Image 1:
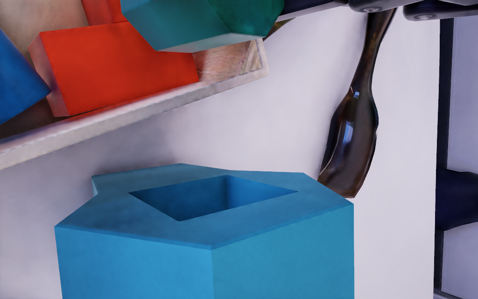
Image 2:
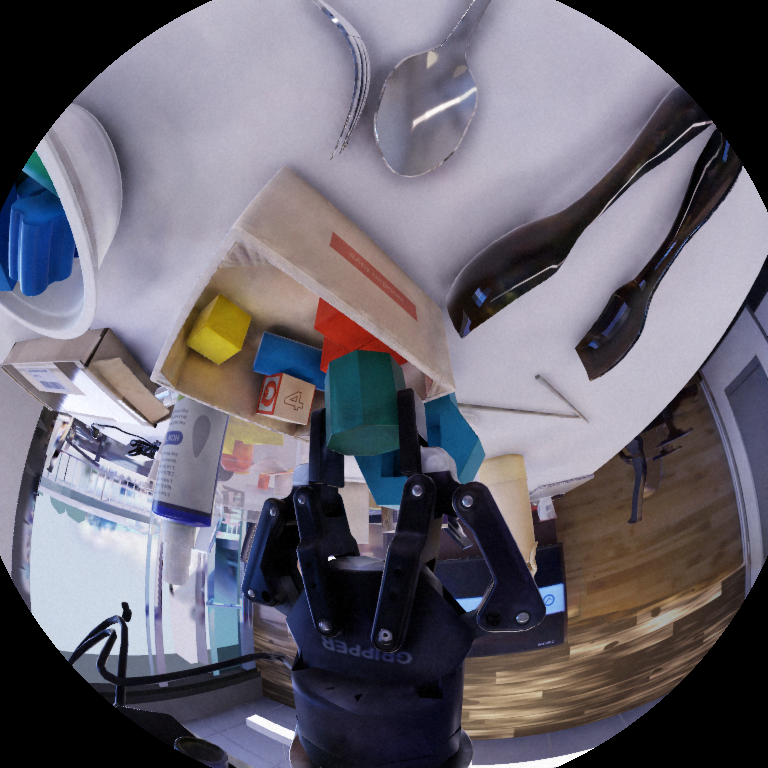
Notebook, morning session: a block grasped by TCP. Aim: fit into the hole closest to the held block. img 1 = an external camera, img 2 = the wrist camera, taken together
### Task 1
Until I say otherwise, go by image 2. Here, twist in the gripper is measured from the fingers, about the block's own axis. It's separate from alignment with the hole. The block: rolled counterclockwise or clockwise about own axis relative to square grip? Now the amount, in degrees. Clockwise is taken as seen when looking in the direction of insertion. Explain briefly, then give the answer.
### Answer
Across its leading end, its midline runs from (369, 423) to (399, 413)
Square in the fingers, that would run from (368, 422) to (400, 415)
So it's rolled about 6° counterclockwise
Final answer: 6 deg counterclockwise
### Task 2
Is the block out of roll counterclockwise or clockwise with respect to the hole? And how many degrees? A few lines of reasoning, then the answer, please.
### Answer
Across its leading end, its midline runs from (369, 423) to (399, 413)
Matched to the hole, that would run from (368, 421) to (400, 416)
So it's rolled about 10° counterclockwise
Final answer: 10 deg counterclockwise
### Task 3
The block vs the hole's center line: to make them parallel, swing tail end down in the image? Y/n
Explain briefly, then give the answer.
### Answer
Leading end at (384, 418)
30 mm back along its center line: (355, 397)
If it were straight, that would be at (357, 395)
The difference has a component of 1.9 px down in the image
At about 1.89 px/mm, that's 1.9 / 1.89 = 1.0 mm
Its tail end leans asin(1.0 / 30) = 2° that way, so its leading end points up in the image
Final answer: No
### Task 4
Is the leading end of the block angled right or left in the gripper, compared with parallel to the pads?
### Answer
Right
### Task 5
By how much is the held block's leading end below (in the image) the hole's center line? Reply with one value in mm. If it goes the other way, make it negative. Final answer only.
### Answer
0.0
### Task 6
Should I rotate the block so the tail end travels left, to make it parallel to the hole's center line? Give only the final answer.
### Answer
No
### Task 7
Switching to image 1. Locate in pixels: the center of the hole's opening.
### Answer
(209, 192)
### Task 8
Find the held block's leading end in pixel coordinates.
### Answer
(206, 44)
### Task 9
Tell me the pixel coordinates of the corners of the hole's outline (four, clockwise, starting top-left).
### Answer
(127, 192), (226, 174), (299, 191), (179, 221)
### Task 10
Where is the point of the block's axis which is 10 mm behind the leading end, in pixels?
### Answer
(204, 13)
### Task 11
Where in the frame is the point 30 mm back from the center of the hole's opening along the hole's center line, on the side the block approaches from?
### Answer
(204, 105)
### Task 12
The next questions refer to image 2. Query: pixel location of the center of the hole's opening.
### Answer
(410, 445)
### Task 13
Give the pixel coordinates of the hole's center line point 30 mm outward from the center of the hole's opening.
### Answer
(394, 431)
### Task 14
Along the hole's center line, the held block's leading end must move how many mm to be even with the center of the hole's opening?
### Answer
50.0 mm
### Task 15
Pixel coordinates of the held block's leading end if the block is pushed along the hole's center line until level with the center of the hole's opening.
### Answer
(413, 445)
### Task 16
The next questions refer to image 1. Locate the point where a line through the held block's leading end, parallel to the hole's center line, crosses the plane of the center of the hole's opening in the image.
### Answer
(215, 190)
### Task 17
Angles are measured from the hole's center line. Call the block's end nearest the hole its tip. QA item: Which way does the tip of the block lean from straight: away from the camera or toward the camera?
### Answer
The tip leans 3° away from the camera.
